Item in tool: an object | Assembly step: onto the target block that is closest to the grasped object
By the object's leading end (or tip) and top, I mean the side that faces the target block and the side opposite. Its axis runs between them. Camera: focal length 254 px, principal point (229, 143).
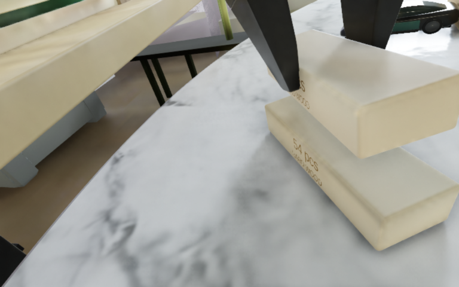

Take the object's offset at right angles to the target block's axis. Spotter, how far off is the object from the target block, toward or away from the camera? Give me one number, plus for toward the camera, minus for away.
-7.4 mm
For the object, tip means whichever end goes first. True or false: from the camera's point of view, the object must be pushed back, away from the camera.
False
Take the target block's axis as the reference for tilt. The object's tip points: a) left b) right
b
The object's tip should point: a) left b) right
a
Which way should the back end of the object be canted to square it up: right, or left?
It should be canted right.
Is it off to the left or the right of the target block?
left
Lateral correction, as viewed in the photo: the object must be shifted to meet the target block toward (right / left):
Right
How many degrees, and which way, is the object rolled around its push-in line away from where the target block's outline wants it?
7° clockwise.
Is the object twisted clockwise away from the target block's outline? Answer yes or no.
Yes
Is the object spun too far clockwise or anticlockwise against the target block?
clockwise
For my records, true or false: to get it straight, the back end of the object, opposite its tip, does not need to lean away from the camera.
True
